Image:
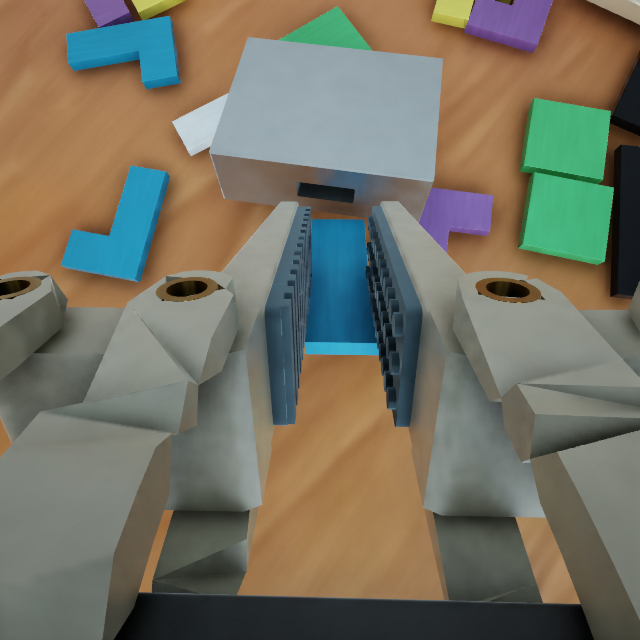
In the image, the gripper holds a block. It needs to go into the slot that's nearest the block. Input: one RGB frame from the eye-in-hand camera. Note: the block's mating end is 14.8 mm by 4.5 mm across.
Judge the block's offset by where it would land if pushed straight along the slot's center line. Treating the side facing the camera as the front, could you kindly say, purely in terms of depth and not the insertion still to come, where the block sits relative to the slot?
Behind it
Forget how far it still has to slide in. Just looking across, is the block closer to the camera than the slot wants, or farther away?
farther away
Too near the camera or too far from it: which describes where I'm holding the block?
Too far from it.
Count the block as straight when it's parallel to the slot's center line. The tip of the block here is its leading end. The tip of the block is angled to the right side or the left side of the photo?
It is angled to the left side.
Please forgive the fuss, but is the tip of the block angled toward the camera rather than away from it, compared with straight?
No
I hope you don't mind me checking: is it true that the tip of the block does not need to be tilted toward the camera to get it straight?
No
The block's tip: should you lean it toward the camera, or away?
toward
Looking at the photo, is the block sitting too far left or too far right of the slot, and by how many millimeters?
Too far right, 5.3 mm
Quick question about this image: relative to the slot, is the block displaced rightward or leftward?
It's displaced rightward.
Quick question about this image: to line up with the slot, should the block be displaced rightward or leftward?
It should be displaced leftward.
